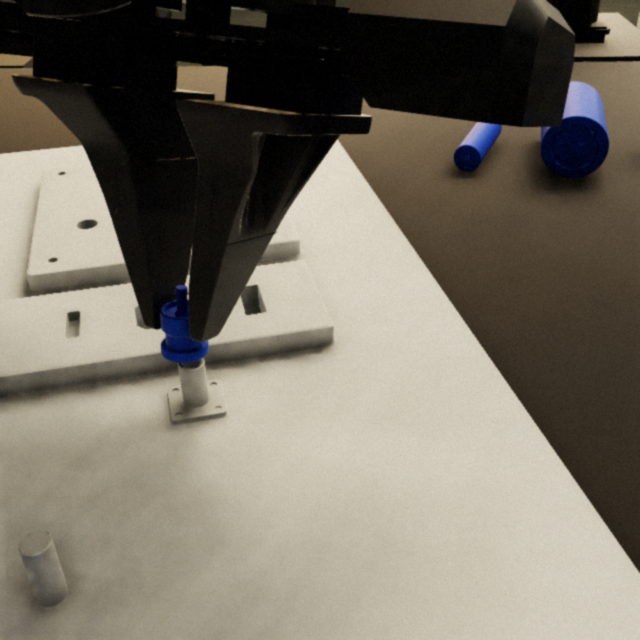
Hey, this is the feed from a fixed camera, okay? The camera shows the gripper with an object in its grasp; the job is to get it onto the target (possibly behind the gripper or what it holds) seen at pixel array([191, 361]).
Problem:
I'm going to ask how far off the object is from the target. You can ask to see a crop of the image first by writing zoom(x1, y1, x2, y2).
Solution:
zoom(110, 280, 230, 400)
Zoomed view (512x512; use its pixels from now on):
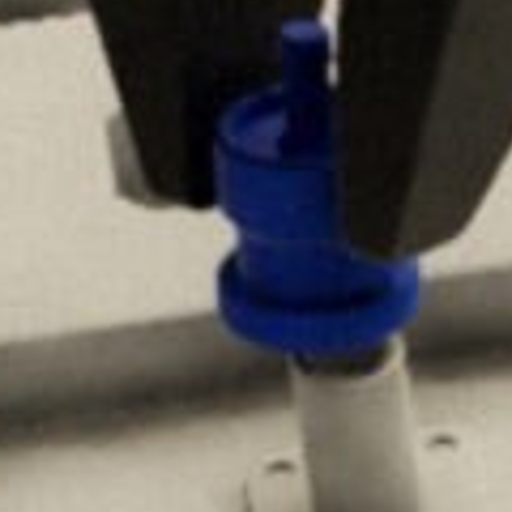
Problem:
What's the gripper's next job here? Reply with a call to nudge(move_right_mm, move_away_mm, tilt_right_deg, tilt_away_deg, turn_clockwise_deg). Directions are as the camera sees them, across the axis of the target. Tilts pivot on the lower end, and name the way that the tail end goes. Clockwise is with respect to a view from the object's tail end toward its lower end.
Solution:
nudge(1.4, -1.0, -4, -6, 0)
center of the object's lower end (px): [320, 306]
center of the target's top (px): [345, 349]
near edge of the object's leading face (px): [328, 357]
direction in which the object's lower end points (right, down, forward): [-0.03, 0.89, 0.46]
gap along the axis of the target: 3.4 mm
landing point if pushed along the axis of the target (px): [326, 343]
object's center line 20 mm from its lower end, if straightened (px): [286, 72]
